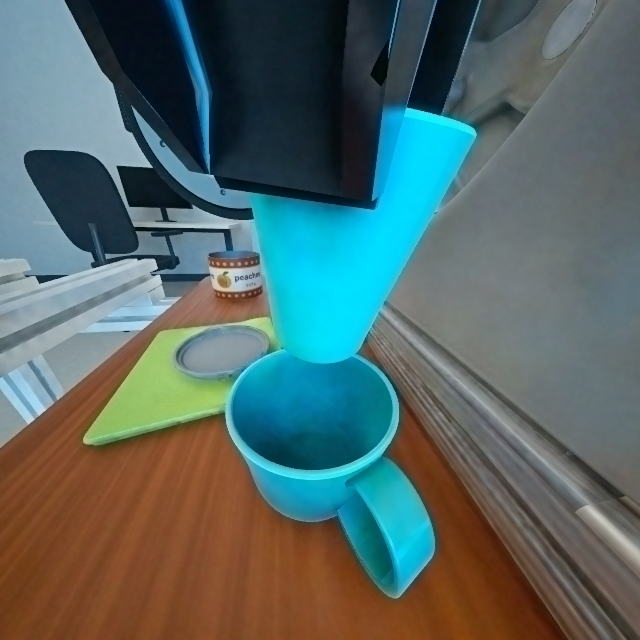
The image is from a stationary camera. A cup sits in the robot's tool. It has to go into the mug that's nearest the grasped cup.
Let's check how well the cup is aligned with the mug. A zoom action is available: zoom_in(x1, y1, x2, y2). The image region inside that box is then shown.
zoom_in(90, 180, 480, 570)
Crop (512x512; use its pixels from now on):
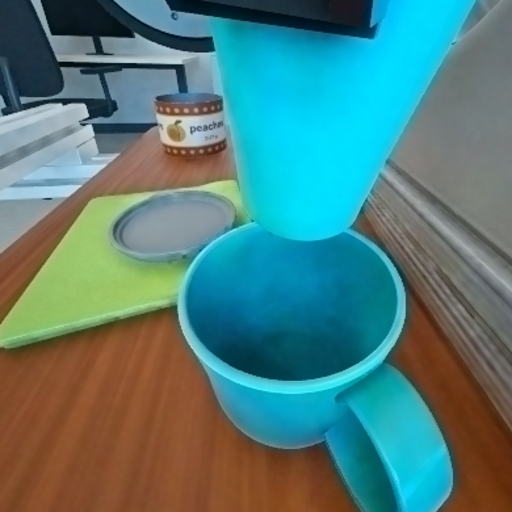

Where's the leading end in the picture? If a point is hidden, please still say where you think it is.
(300, 196)

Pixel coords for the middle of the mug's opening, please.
(293, 273)

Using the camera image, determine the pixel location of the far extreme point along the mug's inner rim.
(295, 218)

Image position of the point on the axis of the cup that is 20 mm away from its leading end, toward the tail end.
(311, 128)

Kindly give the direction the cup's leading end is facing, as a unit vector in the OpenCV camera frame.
[-0.12, 0.76, 0.63]

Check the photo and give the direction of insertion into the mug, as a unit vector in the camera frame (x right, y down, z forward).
[-0.03, 0.90, 0.43]

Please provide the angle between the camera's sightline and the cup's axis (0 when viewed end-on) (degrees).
47.9°

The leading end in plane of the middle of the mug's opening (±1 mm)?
No

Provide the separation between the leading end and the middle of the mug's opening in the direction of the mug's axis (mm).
20.4 mm

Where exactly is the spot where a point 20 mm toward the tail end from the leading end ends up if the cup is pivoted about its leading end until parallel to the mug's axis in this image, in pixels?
(302, 119)

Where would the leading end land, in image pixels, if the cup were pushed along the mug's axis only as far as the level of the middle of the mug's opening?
(298, 259)

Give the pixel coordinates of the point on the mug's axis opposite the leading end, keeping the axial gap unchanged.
(294, 208)

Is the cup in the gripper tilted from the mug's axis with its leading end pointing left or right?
Left

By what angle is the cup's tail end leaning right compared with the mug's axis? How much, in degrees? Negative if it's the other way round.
5.5

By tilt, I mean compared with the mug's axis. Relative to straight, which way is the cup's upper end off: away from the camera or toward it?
Its upper end is off toward the camera.

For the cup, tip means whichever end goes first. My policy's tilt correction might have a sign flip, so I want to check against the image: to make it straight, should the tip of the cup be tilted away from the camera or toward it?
The tip should be tilted toward the camera.

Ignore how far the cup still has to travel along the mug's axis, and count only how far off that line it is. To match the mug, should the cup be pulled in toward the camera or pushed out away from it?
Pulled in

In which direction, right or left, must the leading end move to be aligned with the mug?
Left

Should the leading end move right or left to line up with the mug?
Left
